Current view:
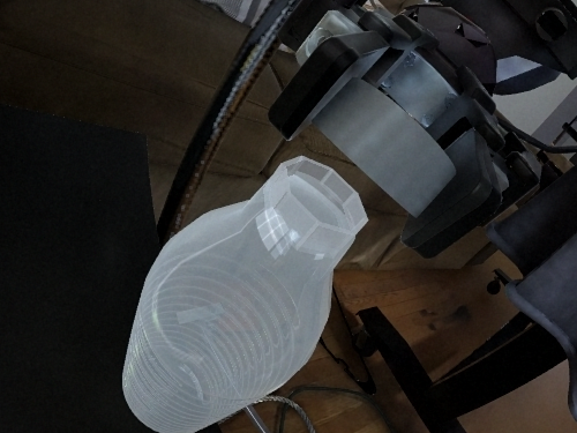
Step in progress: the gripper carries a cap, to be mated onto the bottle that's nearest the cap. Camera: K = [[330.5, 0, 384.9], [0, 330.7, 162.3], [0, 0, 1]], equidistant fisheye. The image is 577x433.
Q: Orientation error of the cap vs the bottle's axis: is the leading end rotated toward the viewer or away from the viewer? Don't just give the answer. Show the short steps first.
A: If it were straight, the cap would be seen about 67° from end-on
It's seen about 89° from end-on
Its upper end leans 89 - 67 = 22° away from the viewer, so its leading end points toward the viewer
Answer: toward
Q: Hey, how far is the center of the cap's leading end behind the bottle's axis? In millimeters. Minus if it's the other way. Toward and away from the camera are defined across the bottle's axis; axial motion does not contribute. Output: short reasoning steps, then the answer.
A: Leading end at (363,169), bottle at (326,193)
Gap along the axis ≈ 11.9 mm
Pushed straight on, it lands at (331,206)
Its miss has a component of 6.8 px toward the viewer
Scale that way ≈ 2.24 px/mm
Offset = 6.8 / 2.24 = 3.0 mm
Answer: -3.0
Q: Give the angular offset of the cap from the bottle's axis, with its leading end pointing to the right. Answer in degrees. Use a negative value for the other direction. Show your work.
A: Leading end at (363,169)
10 mm back along its center line: (396,134)
If it were straight, that would be at (394,134)
The difference has a component of 1.7 px to the right
At about 4.92 px/mm, that's 1.7 / 4.92 = 0.3 mm
Its upper end leans asin(0.3 / 10) = 2° that way, so its leading end points to the left
Answer: -2
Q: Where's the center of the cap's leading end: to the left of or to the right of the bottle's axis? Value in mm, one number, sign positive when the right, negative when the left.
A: 2.9
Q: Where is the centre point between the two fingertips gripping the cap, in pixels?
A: (377,161)
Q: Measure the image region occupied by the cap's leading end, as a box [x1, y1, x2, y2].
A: [311, 120, 416, 218]
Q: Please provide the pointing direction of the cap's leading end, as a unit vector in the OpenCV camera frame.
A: [-0.68, 0.73, -0.04]
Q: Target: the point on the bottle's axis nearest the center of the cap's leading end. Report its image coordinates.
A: (356,156)
